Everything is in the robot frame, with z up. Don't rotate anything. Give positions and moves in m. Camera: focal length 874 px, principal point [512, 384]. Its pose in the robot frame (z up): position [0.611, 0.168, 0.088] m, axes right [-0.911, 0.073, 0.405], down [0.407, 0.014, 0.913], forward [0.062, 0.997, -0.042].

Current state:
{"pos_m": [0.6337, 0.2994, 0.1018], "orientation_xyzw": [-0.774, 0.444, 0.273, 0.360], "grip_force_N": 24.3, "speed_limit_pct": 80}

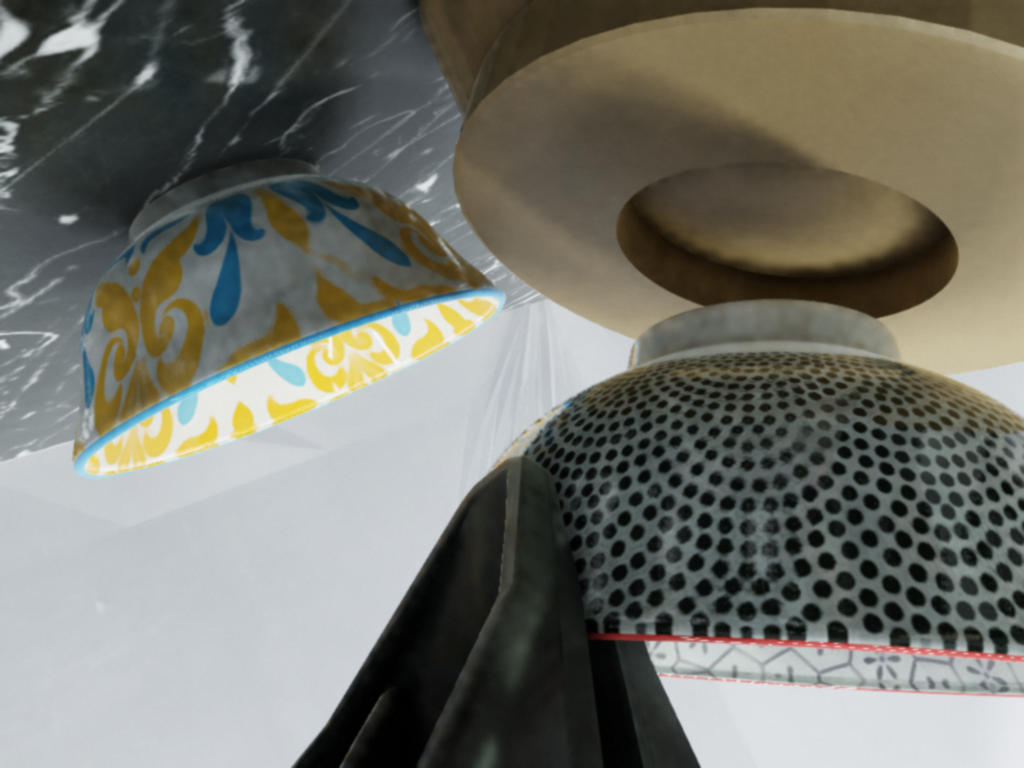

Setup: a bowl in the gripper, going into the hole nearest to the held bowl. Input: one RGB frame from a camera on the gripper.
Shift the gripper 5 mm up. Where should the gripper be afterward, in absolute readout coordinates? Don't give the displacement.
[0.6337, 0.2994, 0.1068]
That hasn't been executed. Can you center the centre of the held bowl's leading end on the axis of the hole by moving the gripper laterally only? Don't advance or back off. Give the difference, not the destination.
[-0.0001, -0.0003, 0.0000]
